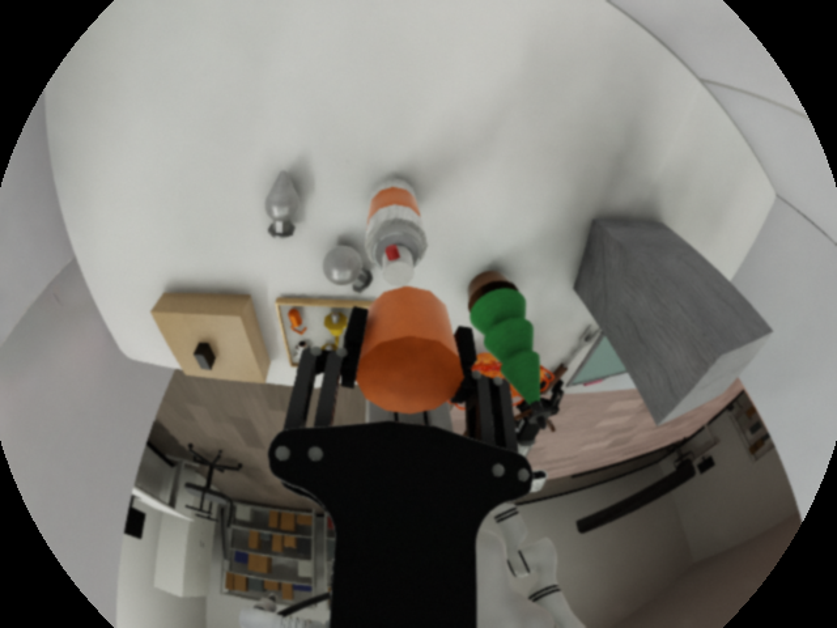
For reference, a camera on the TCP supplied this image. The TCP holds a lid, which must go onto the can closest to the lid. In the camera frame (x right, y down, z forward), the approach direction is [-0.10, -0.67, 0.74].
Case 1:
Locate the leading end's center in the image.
(407,324)
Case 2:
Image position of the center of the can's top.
(398,274)
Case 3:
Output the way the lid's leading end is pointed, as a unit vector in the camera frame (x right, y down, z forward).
[-0.05, -0.52, 0.85]
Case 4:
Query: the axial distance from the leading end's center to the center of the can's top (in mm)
38.5 mm
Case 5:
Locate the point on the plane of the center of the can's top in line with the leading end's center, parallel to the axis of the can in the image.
(402,279)
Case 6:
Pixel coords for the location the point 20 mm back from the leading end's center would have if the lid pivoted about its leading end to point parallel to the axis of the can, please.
(410,354)
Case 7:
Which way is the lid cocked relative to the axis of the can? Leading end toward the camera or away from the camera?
Away
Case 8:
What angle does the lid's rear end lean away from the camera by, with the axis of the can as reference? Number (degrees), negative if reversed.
-11
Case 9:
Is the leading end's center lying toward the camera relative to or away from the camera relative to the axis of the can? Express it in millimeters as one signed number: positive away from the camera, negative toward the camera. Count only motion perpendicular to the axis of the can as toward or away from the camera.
4.2
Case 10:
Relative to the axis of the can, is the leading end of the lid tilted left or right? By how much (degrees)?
Right, 2°
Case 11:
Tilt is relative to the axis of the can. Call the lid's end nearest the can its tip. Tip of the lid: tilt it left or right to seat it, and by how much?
Left by 2°
